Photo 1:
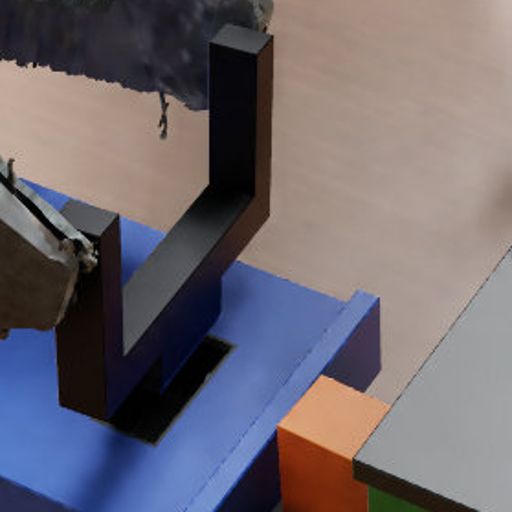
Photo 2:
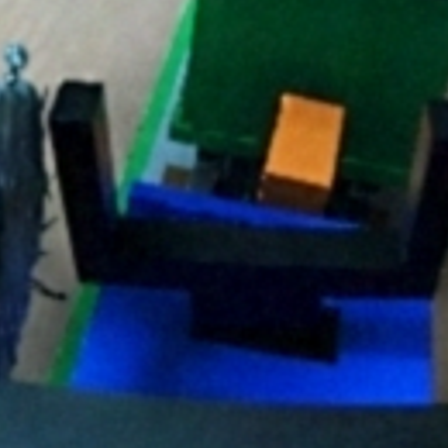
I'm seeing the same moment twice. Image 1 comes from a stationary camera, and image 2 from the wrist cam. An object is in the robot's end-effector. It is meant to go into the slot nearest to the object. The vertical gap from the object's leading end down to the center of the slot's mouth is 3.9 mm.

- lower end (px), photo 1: (169, 353)
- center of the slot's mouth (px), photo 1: (164, 382)
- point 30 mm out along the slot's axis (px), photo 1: (148, 243)
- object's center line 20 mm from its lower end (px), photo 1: (168, 250)
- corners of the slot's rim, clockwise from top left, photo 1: (175, 325), (228, 347), (153, 440), (98, 417)
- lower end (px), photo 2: (255, 309)
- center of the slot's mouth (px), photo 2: (267, 323)
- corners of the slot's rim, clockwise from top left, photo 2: (207, 287), (334, 311), (330, 359), (197, 334)
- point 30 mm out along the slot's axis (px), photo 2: (302, 206)
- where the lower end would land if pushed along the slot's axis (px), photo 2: (252, 322)
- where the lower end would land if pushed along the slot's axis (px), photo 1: (171, 370)

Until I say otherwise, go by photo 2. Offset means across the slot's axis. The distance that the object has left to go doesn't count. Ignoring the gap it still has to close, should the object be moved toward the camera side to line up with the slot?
No

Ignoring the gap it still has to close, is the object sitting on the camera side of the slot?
Yes

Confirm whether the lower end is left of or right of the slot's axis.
left

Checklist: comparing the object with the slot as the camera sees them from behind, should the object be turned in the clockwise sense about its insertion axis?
Yes

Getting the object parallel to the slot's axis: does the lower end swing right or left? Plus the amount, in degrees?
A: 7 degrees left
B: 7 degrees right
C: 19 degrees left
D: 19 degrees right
A

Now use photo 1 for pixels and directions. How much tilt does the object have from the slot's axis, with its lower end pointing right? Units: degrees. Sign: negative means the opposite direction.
-4

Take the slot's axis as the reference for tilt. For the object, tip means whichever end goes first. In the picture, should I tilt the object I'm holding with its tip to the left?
No
